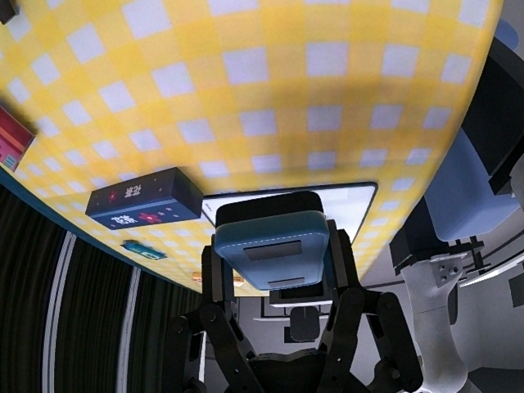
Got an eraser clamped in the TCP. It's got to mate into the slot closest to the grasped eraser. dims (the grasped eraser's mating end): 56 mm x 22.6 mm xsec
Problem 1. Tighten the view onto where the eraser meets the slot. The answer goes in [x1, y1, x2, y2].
[210, 180, 380, 350]
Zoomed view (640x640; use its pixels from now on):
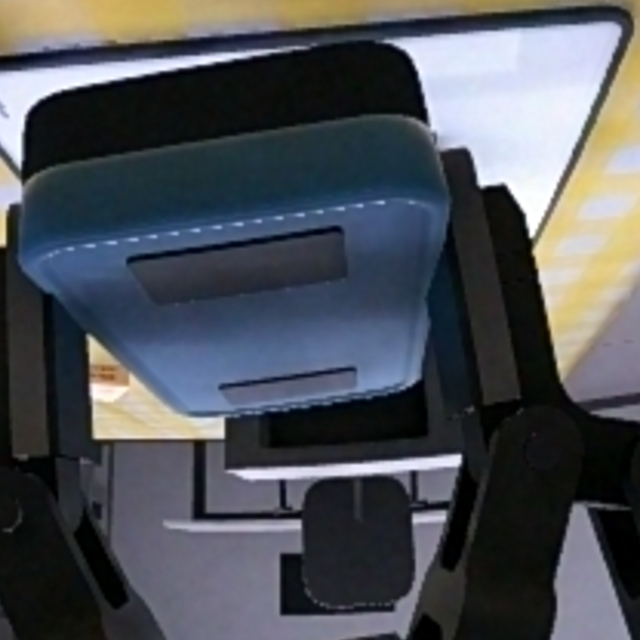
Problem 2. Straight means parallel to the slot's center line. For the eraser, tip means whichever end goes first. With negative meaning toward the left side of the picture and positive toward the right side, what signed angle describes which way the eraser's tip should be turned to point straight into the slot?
+4.9°
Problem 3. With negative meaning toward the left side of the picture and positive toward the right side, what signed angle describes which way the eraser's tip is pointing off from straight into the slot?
-4.9°
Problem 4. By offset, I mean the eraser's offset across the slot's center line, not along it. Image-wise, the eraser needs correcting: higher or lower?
Higher
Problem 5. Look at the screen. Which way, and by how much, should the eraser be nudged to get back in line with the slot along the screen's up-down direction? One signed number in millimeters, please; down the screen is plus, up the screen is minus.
-2.9 mm
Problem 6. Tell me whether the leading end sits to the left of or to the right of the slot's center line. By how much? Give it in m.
0.0010 m left
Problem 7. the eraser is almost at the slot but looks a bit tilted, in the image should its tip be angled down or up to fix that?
its tip should be angled up.
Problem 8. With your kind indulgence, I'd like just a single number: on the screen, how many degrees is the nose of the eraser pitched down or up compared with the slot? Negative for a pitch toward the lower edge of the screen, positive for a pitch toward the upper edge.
-1.8°
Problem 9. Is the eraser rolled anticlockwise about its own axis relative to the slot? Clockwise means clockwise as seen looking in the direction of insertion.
Yes
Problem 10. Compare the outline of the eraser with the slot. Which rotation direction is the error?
Counterclockwise
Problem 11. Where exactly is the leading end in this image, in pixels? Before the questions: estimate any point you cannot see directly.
[292, 362]
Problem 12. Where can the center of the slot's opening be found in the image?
[342, 410]
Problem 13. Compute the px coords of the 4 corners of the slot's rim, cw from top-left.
[258, 382], [424, 368], [429, 437], [259, 449]
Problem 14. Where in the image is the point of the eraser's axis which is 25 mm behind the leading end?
[282, 334]
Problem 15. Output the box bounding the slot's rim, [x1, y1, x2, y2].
[258, 368, 429, 449]
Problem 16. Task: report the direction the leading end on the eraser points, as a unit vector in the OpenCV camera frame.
[0.18, 0.54, 0.82]
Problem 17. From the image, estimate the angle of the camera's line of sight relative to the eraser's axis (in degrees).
14.9
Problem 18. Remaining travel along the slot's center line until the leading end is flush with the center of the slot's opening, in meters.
Unclear when looking along the axis: about 0.0680 to 0.1000 m. A side view would settle it.
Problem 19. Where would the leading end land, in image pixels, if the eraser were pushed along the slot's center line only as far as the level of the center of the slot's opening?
[339, 418]
